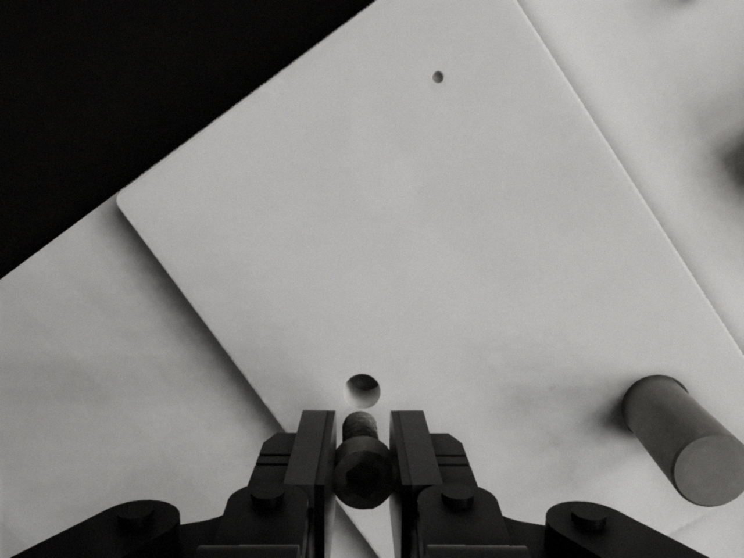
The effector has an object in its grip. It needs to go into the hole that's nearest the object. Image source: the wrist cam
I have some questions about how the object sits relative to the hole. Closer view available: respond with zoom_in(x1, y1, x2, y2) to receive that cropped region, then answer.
zoom_in(260, 350, 420, 510)
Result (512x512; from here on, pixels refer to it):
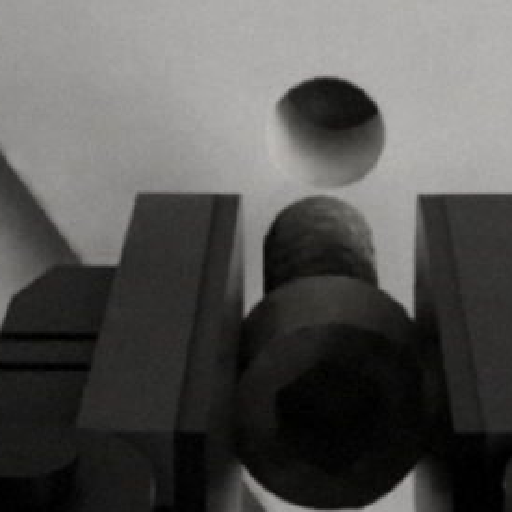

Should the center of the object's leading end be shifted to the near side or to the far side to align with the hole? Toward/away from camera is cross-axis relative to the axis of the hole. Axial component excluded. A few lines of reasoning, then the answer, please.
Leading end at (318, 248), hole at (325, 133)
Gap along the axis ≈ 12.4 mm
Pushed straight in, it lands at (329, 188)
Its miss has a component of 53.2 px to the far side
Scale that way ≈ 12.08 px/mm
Offset = 53.2 / 12.08 = 4.4 mm
Answer: Near side

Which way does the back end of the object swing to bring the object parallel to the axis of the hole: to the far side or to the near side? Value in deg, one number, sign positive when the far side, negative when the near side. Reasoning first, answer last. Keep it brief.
Leading end at (318, 248)
20 mm back along its center line: (326, 362)
If it were straight, that would be at (296, 364)
The difference has a component of 6.8 px to the near side
At about 14.28 px/mm, that's 6.8 / 14.28 = 0.5 mm
Its back end leans asin(0.5 / 20) = 1° that way, so its leading end points to the far side
Answer: 1

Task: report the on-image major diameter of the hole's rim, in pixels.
114 px

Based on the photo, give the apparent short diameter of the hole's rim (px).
108 px

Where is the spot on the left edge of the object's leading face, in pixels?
(263, 239)

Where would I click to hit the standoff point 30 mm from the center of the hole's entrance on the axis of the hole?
(294, 284)

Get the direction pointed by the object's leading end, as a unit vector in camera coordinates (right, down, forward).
[-0.04, -0.18, 0.98]

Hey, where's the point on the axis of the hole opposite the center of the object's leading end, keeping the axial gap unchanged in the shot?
(314, 189)
